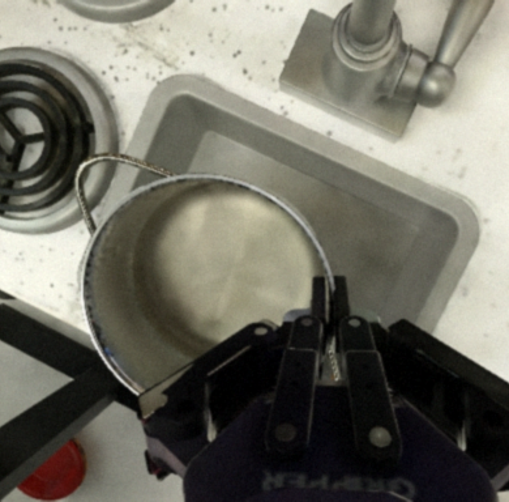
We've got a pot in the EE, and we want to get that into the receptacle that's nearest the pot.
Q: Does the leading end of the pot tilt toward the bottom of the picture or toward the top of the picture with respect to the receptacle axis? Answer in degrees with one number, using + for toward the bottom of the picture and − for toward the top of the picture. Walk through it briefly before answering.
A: Leading end at [233, 272]
50 mm back along its center line: [211, 298]
If it were straight, that would be at [213, 284]
The difference has a component of 14.1 px toward the bottom of the picture
At about 1.91 px/mm, that's 14.1 / 1.91 = 7.4 mm
Its rear end leans asin(7.4 / 50) = 9° that way, so its leading end points toward the top of the picture
So: -9
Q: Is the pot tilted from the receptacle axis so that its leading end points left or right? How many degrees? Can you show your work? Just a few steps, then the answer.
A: Leading end at [233, 272]
50 mm back along its center line: [211, 298]
If it were straight, that would be at [213, 284]
The difference has a component of 2.2 px left
At about 1.89 px/mm, that's 2.2 / 1.89 = 1.2 mm
Its rear end leans asin(1.2 / 50) = 1° that way, so its leading end points right
So: 1° right
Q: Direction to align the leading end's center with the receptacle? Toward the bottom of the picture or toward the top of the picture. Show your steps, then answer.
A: Leading end at [233, 272], receptacle at [270, 255]
Gap along the axis ≈ 33.2 mm
Pushed straight in, it lands at [242, 266]
Its miss has a component of 10.9 px toward the bottom of the picture
Scale that way ≈ 1.38 px/mm
Offset = 10.9 / 1.38 = 7.9 mm
So: Up
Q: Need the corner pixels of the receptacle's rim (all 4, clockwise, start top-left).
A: [174, 87], [467, 222], [365, 420], [90, 286]
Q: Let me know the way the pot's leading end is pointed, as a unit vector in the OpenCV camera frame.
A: [0.10, -0.22, 0.97]
